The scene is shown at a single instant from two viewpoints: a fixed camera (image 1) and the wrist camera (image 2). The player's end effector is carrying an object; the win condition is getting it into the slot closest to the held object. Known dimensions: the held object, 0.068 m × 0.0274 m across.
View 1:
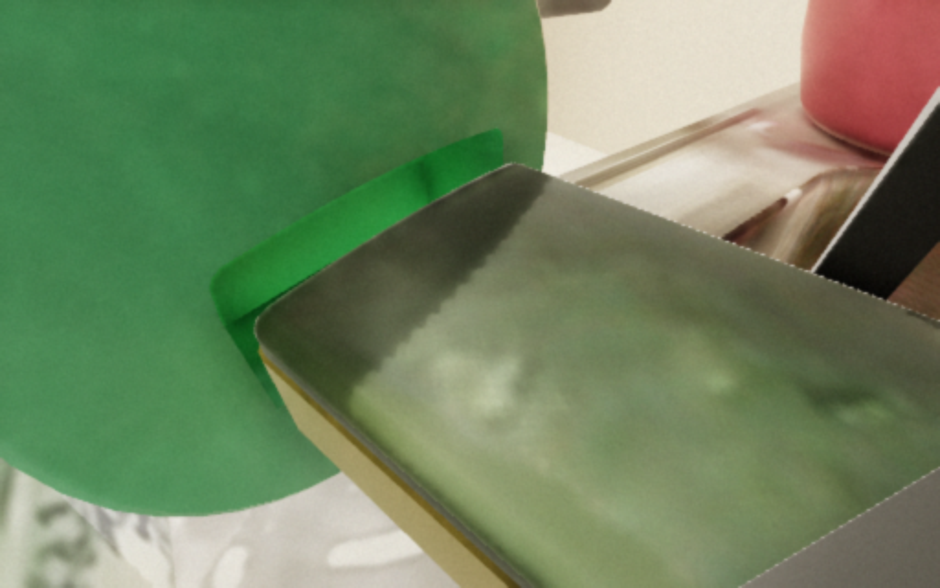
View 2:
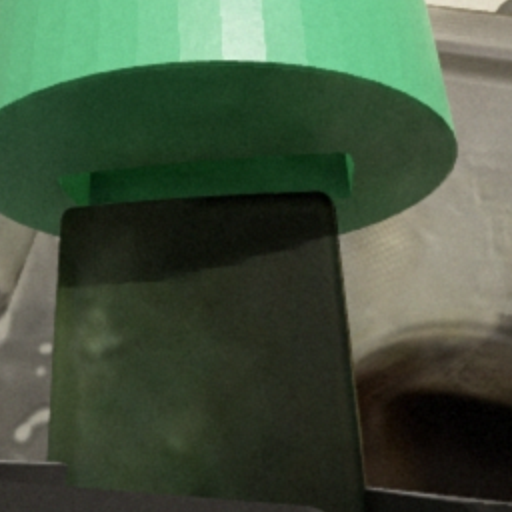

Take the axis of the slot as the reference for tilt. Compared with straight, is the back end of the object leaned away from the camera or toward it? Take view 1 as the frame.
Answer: Away from the camera

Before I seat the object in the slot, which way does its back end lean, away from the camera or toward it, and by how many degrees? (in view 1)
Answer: Away from the camera, by 3.0 degrees.

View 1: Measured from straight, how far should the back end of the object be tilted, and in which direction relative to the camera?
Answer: 3.0°, toward the camera

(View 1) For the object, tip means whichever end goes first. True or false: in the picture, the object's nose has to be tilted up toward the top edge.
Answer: False

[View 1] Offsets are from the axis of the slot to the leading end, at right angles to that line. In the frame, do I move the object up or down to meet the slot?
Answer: up

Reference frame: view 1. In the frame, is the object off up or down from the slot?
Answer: down

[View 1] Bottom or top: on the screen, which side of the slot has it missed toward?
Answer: bottom
